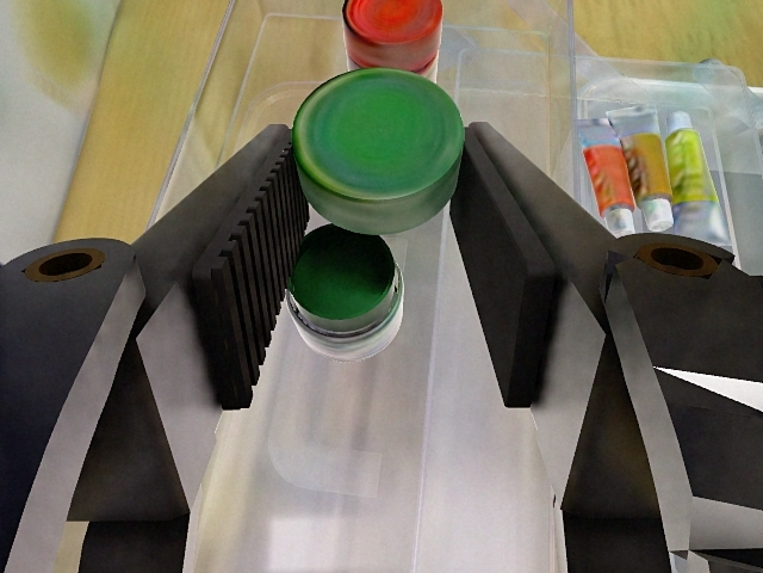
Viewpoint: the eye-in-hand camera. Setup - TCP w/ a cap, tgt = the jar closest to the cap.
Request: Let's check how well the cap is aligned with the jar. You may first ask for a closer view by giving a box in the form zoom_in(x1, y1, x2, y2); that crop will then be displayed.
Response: zoom_in(170, 50, 560, 440)
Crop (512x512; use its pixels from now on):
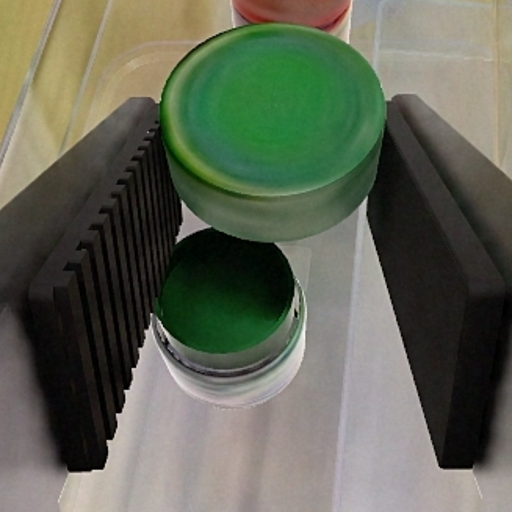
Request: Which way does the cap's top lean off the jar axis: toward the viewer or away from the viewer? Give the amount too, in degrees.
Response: away, 1 degree
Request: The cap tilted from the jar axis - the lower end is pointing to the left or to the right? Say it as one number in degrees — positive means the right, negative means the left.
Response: 0
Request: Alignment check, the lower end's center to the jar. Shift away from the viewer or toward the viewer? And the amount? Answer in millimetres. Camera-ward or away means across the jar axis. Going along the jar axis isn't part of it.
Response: toward, 7.8 mm
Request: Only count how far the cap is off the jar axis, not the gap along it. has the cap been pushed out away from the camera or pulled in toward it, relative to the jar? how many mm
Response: pushed out away from the camera, 7.8 mm
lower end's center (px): (273, 153)
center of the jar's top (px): (223, 287)
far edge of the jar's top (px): (216, 225)
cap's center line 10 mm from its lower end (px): (272, 110)
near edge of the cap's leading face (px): (287, 243)
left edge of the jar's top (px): (151, 295)
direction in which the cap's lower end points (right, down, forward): [0.02, 0.43, 0.90]
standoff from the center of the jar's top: 29.4 mm
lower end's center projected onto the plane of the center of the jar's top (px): (277, 245)
